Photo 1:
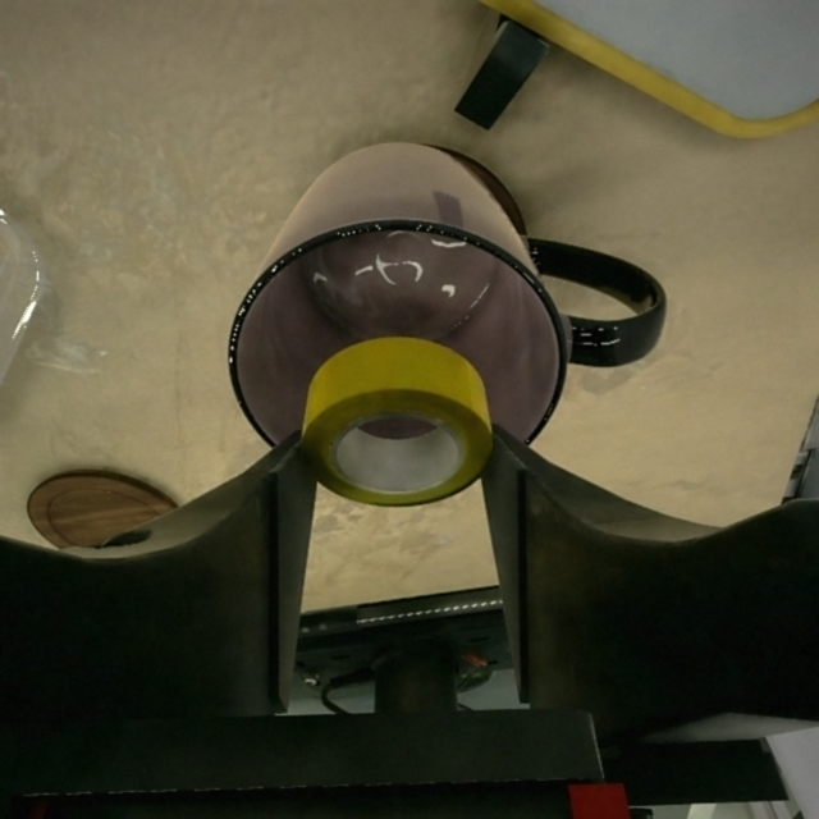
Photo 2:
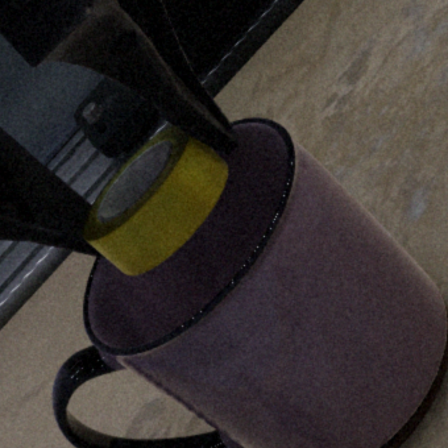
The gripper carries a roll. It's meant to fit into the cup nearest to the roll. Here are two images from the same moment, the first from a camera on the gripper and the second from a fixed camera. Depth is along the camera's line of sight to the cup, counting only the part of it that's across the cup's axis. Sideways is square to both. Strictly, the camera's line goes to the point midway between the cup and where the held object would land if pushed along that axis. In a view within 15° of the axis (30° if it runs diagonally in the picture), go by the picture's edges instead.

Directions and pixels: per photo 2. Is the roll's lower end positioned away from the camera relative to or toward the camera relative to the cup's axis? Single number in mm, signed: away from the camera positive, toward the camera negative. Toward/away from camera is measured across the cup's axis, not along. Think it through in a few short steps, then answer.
Photo 2: leading end at x=174, y=217, cup at x=184, y=232
Photo 1: leading end at x=397, y=404, cup at x=398, y=383
Let g be the gap along the axis, d the offset away from photo 2's camera, and s the offset downward in photo 2
s ≈ -1.6 mm
In photo 2 it looks 5.6 mm out along the axis: 0.89 g + 0.45 d = 5.6
In photo 1 it looks 5.6 mm out along the axis: 0.6 g + 0.74 d - 0.29 s = 5.6
Solving: g = 4.7 mm, d = 3.1 mm
So: +3.1
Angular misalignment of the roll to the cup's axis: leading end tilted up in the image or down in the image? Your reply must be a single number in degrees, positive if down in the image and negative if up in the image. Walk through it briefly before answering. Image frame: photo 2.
Leading end at x=174, y=217
10 mm back along its center line: x=151, y=196
If it were straight, that would be at x=152, y=198
The difference has a component of 1.2 px up in the image
At about 3.23 px/mm, that's 1.2 / 3.23 = 0.4 mm
Its tail end leans asin(0.4 / 10) = 2° that way, so its leading end points down in the image
So: +2
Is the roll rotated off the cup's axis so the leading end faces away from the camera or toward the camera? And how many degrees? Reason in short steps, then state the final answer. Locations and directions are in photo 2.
If it were straight, the roll would be seen about 64° from end-on
It's seen about 71° from end-on
Its tail end leans 71 - 64 = 7° away from the camera, so its leading end points toward the camera
So: Toward, 7°
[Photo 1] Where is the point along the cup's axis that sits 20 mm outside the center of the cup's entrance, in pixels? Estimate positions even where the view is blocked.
x=398, y=433
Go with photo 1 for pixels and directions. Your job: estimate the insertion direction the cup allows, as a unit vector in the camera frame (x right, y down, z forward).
[-0.01, -0.64, 0.77]
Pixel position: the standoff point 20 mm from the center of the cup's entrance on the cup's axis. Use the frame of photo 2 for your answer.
x=139, y=195
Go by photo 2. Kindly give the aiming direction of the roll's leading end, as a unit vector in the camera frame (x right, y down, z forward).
[0.69, 0.63, 0.36]
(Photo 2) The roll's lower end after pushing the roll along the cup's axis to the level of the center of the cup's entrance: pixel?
x=184, y=225
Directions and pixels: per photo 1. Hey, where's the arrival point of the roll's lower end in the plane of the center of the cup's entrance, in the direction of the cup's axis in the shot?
x=397, y=393
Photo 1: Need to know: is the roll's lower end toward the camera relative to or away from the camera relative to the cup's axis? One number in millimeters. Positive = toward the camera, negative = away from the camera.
-3.5
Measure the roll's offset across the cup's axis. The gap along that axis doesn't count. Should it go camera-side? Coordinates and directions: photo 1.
Yes.
